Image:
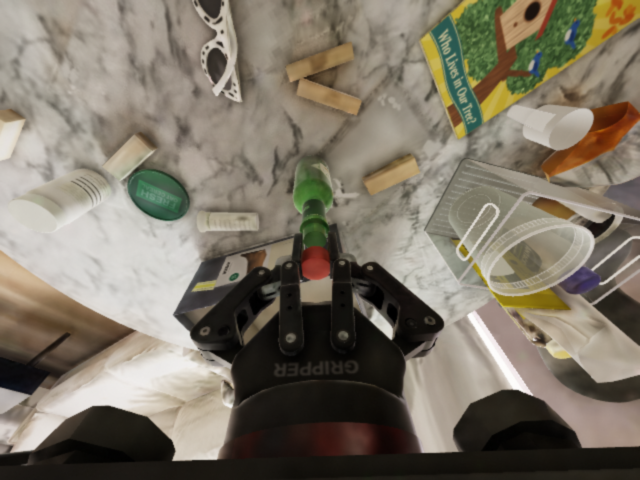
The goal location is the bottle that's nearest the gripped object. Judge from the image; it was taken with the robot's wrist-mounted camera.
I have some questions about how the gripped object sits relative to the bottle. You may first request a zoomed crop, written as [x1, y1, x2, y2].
[250, 200, 350, 300]
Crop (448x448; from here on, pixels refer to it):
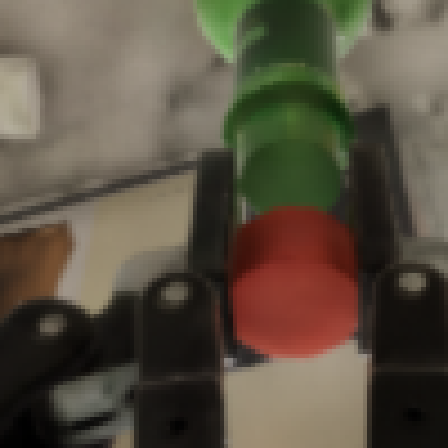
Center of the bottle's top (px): (290, 182)
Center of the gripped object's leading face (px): (294, 258)
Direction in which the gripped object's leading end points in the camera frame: [-0.03, -0.55, 0.83]
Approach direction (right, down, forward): [-0.03, -0.60, 0.80]
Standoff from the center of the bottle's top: 22 mm
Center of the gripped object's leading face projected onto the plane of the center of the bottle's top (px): (292, 185)
